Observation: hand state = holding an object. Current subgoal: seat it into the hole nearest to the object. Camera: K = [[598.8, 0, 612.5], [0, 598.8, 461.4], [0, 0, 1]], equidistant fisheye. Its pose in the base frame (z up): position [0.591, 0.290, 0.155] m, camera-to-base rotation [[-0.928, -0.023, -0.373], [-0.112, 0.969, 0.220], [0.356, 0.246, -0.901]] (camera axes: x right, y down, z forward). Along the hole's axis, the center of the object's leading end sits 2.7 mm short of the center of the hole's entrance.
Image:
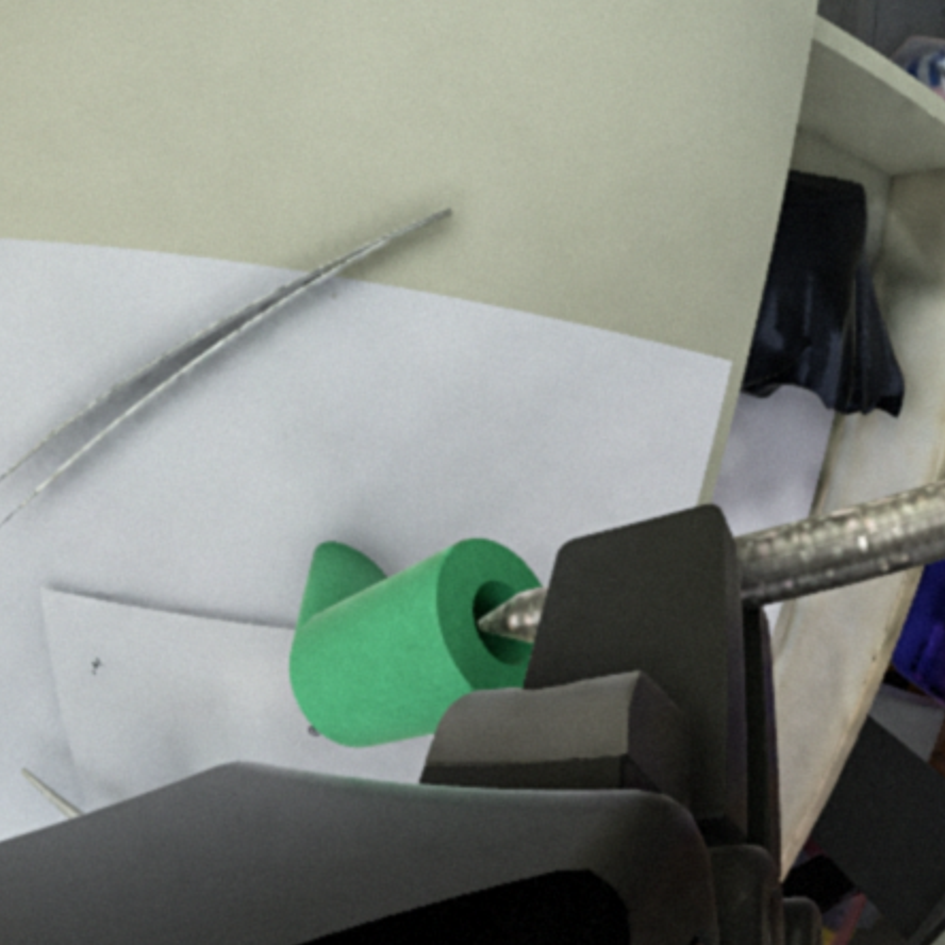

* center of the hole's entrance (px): [504, 622]
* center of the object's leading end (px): [480, 625]
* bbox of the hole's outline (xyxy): [472, 580, 533, 665]
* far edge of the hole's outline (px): [529, 612]
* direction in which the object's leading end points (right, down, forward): [-0.92, 0.26, 0.31]
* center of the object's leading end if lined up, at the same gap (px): [516, 617]
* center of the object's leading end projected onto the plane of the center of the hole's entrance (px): [468, 629]

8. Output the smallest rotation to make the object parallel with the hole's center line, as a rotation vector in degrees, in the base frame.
[5, 4, 10]

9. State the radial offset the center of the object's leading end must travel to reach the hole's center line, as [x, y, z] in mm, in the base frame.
[-6.8, 2.1, -5.4]

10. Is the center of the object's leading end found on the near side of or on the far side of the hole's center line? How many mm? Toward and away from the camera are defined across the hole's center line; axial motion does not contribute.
8.9 mm to the near side

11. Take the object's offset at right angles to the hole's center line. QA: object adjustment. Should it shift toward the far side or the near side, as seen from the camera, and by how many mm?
Far side, 8.9 mm

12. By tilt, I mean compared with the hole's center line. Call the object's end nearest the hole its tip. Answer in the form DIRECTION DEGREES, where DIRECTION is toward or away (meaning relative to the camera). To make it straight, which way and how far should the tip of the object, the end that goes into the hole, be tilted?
away 7

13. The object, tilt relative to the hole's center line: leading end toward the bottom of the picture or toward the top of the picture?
up
